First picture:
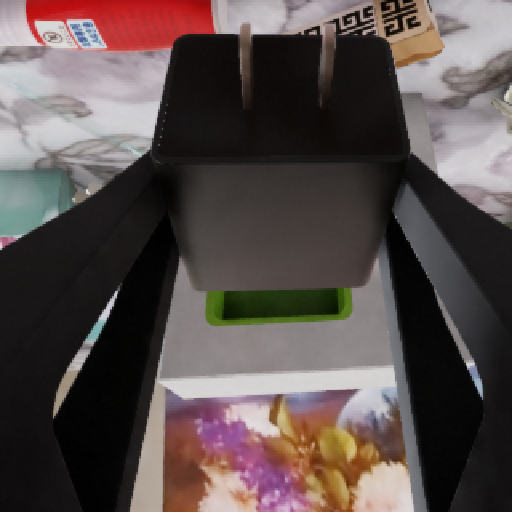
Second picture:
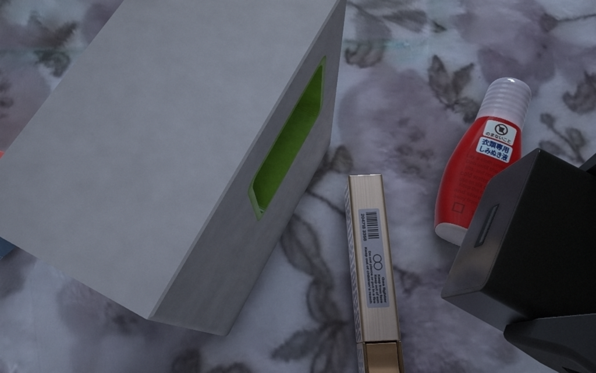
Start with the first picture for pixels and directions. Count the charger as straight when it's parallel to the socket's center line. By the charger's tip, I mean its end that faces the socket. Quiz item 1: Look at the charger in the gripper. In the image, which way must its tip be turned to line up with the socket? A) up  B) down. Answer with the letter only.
A

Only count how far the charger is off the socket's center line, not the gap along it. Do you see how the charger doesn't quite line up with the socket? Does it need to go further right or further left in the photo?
It needs to go further left.

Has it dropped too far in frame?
Yes

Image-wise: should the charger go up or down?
Up
